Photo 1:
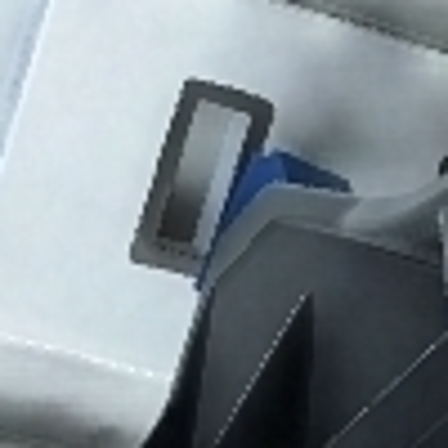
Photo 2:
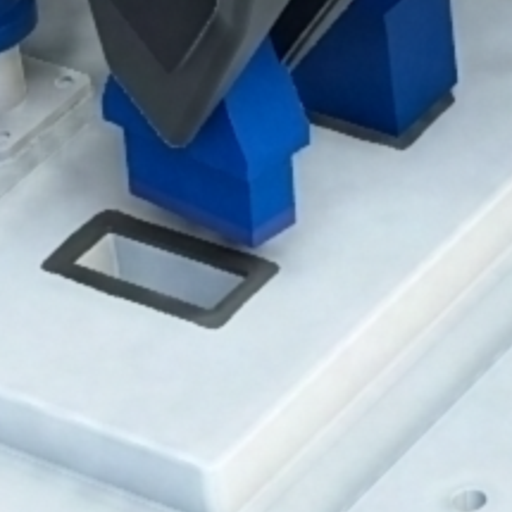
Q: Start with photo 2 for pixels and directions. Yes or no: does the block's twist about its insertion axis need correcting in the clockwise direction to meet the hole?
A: No
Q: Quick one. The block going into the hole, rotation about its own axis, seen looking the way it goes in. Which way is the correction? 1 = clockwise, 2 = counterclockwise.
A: 2
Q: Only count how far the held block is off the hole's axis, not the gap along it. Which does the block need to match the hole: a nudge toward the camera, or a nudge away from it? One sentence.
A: It needs a nudge toward the camera.
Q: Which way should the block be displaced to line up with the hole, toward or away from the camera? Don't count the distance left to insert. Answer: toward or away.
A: toward
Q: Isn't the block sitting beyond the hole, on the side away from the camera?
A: Yes
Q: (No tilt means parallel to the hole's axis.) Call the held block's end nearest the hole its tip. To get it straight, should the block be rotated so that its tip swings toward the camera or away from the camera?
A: Away from the camera
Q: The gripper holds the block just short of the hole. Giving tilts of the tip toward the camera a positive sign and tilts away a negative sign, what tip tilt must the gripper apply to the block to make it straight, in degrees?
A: -3°
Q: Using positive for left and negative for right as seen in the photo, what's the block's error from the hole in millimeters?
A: -6.7 mm
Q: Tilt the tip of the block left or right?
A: Right
